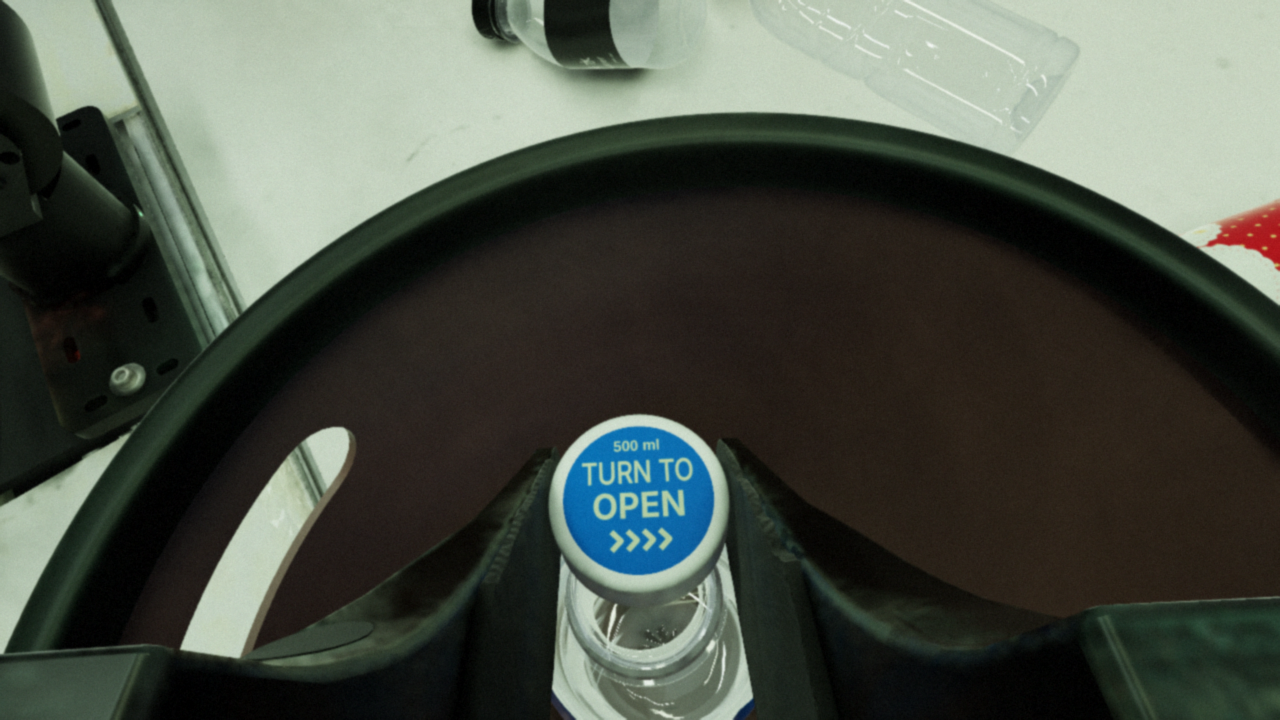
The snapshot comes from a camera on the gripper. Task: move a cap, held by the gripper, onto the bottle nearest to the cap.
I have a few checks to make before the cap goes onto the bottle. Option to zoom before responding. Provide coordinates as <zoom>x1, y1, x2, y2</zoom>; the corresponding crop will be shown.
<zoom>430, 240, 910, 720</zoom>
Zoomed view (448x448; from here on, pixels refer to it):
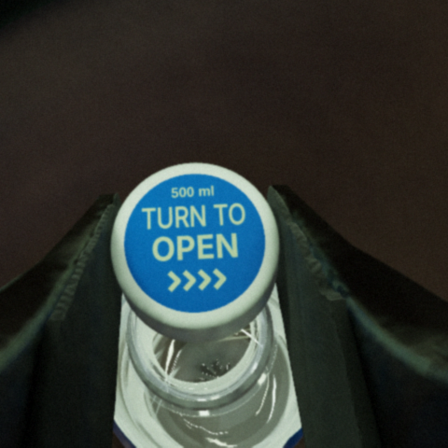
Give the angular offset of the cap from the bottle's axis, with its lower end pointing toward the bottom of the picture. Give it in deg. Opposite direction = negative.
0
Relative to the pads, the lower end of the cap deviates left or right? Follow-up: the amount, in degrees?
0°
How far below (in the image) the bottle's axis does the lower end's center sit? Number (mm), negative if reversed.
-11.4
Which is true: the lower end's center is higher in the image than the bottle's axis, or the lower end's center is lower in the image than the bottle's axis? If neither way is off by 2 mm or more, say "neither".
higher
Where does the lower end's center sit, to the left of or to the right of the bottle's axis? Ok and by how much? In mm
right, 0.4 mm
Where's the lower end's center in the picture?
(197, 260)
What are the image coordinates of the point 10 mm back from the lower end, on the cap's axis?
(195, 247)
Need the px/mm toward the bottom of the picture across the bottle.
5.4
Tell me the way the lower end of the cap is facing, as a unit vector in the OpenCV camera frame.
[0.04, 0.42, 0.91]
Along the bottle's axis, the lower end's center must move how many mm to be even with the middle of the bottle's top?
Unclear when looking along the axis: roughly 0 to 11 mm. A look from the side would settle it.
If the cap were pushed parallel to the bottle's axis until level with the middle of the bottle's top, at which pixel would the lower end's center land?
(197, 261)
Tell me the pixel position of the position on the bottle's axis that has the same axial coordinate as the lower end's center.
(195, 320)
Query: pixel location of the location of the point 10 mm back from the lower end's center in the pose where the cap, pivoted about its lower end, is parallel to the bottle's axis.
(194, 247)
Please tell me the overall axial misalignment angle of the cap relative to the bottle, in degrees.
1°
